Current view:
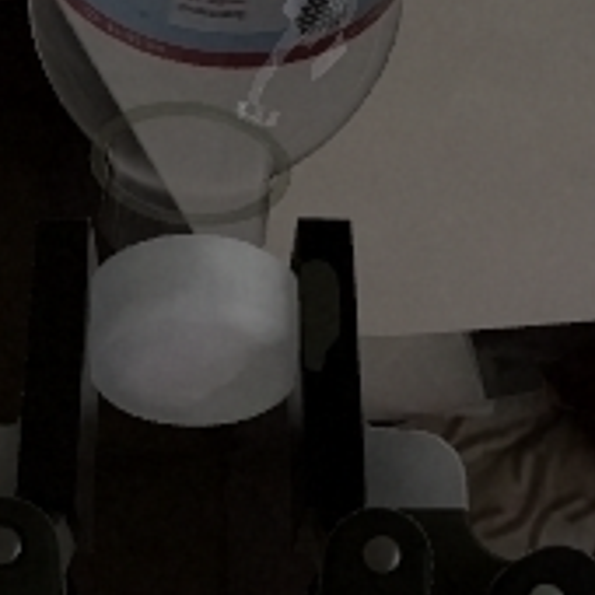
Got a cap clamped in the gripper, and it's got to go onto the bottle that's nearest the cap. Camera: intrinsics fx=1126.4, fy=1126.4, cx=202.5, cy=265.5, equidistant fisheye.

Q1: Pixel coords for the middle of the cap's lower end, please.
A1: [194, 300]
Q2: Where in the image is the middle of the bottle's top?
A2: [182, 231]
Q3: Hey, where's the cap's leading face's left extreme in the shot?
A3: [86, 294]
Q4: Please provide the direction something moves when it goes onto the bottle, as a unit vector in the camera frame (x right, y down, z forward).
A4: [0.10, -0.85, 0.52]
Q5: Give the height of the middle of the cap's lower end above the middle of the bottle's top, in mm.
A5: 8.8 mm
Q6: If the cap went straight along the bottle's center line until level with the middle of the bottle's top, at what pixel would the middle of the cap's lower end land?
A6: [201, 244]
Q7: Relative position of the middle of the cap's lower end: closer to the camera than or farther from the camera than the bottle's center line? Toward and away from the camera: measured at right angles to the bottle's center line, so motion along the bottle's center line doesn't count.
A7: Farther
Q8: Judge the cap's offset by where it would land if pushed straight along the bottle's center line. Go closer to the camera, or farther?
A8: Closer.
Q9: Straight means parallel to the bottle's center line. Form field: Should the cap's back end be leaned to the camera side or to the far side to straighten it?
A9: The back end should be leaned 6.7° to the far side.
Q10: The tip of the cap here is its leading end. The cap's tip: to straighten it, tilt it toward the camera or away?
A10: Toward, by 6.7°.
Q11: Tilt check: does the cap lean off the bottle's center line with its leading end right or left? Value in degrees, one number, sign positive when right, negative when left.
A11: -4.5
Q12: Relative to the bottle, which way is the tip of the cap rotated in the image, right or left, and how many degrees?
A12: Left, 4.5 degrees
